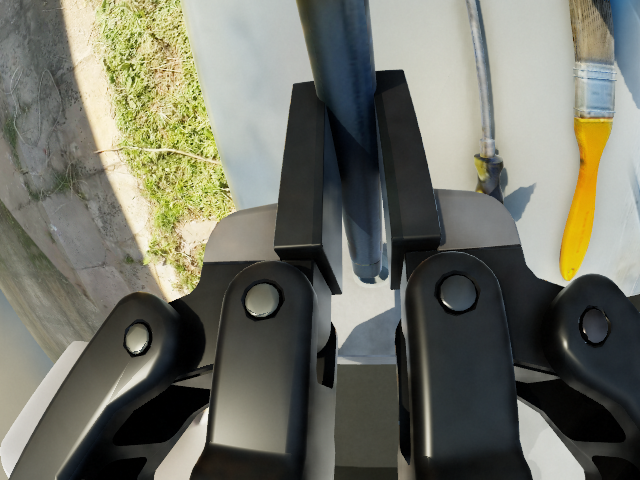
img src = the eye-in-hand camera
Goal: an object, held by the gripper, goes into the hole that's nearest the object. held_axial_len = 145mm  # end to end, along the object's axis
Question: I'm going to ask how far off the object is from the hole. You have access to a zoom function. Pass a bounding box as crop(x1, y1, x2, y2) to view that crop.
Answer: crop(310, 190, 430, 310)
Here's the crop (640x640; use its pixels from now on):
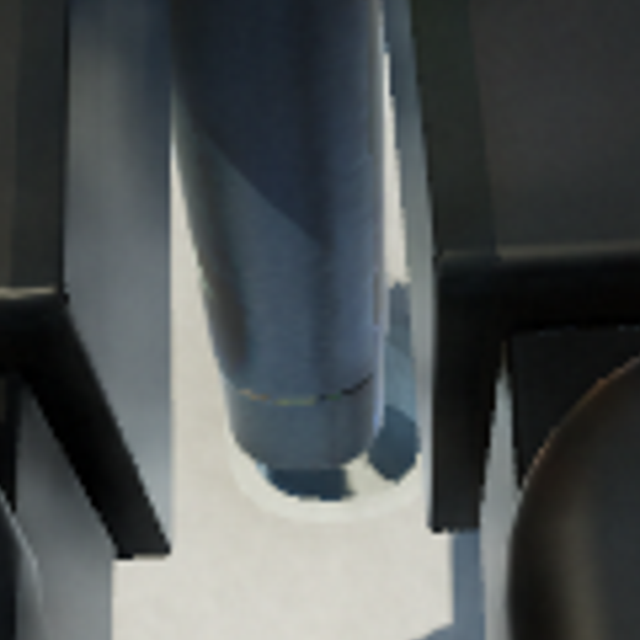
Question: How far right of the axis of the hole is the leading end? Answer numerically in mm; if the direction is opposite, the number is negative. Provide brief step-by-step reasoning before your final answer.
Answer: Leading end at (305, 406), hole at (335, 416)
Gap along the axis ≈ 3.3 mm
Pushed straight in, it lands at (310, 423)
Its miss has a component of 25.7 px left
Scale that way ≈ 14.21 px/mm
Offset = 25.7 / 14.21 = 1.8 mm
=> -1.8
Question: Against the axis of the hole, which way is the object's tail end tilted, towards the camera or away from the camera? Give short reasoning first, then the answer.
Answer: Leading end at (305, 406)
30 mm back along its center line: (282, 157)
If it were straight, that would be at (249, 194)
The difference has a component of 29.5 px away from the camera
At about 16.12 px/mm, that's 29.5 / 16.12 = 1.8 mm
Its tail end leans asin(1.8 / 30) = 3° that way, so its leading end points towards the camera
=> Away
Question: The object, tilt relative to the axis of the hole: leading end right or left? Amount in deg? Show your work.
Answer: Leading end at (305, 406)
30 mm back along its center line: (282, 157)
If it were straight, that would be at (249, 194)
The difference has a component of 40.9 px right
At about 18.64 px/mm, that's 40.9 / 18.64 = 2.2 mm
Its tail end leans asin(2.2 / 30) = 4° that way, so its leading end points left
=> Left, 4 degrees
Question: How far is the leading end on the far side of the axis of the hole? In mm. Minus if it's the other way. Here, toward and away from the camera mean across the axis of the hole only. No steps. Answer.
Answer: -0.1
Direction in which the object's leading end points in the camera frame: [0.17, 0.51, 0.84]
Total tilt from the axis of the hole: 5 degrees
